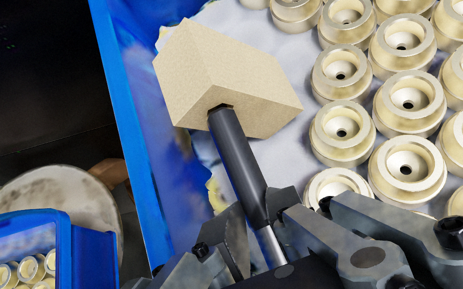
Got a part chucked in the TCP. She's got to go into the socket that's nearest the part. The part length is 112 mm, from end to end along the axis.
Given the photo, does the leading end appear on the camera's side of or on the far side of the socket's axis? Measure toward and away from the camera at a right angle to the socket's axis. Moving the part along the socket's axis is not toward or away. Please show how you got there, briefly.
Leading end at (218, 113), socket at (219, 112)
Gap along the axis ≈ 1.2 mm
Pushed straight in, it lands at (217, 111)
Its miss has a component of 1.8 px towards the camera
Scale that way ≈ 0.94 px/mm
Offset = 1.8 / 0.94 = 1.9 mm
=> Camera's side
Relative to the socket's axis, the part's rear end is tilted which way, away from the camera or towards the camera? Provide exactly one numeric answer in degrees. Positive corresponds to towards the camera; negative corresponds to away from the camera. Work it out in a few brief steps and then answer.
Leading end at (218, 113)
50 mm back along its center line: (254, 196)
If it were straight, that would be at (252, 194)
The difference has a component of 4.1 px away from the camera
At about 0.56 px/mm, that's 4.1 / 0.56 = 7.3 mm
Its rear end leans asin(7.3 / 50) = 8° that way, so its leading end points towards the camera
=> -8
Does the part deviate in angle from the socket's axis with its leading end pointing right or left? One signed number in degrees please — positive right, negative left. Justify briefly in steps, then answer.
Leading end at (218, 113)
50 mm back along its center line: (254, 196)
If it were straight, that would be at (252, 194)
The difference has a component of 0.9 px right
At about 2.0 px/mm, that's 0.9 / 2.0 = 0.4 mm
Its rear end leans asin(0.4 / 50) = 0° that way
=> 0
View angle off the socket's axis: 59 degrees
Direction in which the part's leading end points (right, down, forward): [-0.37, -0.88, 0.30]
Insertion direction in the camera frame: [-0.34, -0.83, 0.43]
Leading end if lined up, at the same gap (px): (220, 114)
